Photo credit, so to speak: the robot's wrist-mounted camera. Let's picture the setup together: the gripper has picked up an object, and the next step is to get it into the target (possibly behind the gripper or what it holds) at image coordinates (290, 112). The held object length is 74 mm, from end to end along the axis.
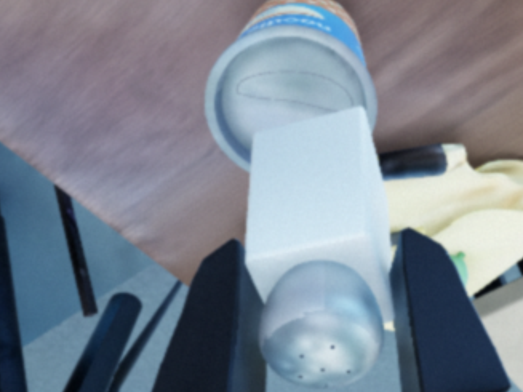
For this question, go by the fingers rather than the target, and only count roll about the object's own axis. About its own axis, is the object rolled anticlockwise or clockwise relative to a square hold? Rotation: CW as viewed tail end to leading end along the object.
anticlockwise

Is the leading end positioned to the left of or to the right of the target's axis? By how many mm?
right, 12.9 mm

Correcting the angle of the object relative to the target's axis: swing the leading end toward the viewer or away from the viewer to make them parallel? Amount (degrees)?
toward, 0.4 degrees

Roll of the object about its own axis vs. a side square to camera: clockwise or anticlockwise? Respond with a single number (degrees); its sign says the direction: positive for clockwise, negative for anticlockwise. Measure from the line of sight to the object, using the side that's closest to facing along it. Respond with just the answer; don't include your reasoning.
-16.0

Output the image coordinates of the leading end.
[323, 168]

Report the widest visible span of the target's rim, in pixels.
152 px

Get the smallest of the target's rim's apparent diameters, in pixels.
138 px

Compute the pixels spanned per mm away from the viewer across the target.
2.4

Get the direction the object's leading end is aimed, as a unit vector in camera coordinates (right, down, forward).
[0.01, -0.53, 0.85]

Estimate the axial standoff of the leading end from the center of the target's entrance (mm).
38.7 mm

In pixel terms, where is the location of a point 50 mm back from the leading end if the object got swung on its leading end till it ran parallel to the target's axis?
[321, 280]

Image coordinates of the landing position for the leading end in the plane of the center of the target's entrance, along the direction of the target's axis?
[324, 115]

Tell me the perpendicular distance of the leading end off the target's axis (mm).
12.9 mm
